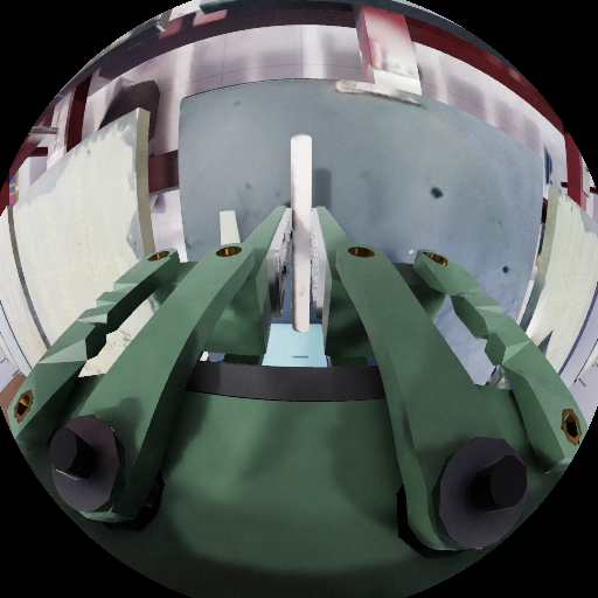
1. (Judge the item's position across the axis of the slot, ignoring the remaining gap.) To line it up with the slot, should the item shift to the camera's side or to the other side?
the other side
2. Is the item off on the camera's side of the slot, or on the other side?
the camera's side
